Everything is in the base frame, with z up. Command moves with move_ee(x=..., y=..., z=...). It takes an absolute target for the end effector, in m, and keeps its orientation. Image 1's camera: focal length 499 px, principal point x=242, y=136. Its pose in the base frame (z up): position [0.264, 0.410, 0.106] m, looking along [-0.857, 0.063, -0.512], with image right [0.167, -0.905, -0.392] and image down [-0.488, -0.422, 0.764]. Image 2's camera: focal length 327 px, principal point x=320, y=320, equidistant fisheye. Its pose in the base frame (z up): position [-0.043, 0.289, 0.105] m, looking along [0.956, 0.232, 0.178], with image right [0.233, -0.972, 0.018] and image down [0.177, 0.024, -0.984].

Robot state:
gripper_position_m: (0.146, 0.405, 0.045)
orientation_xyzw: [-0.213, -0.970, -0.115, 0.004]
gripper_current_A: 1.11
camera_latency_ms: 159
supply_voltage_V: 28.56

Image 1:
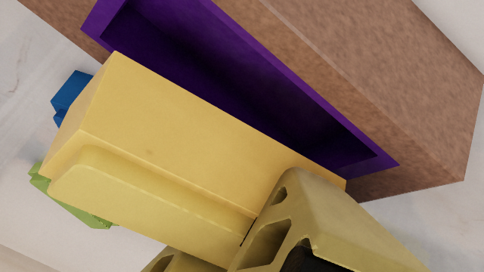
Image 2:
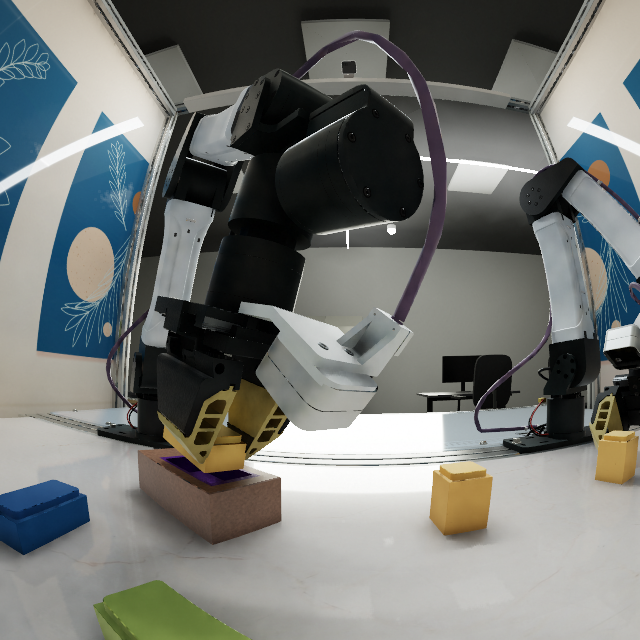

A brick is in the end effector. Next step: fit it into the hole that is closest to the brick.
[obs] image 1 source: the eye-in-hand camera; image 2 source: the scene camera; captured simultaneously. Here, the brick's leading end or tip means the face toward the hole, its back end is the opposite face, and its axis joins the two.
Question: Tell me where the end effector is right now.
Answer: (0.146, 0.405, 0.045)
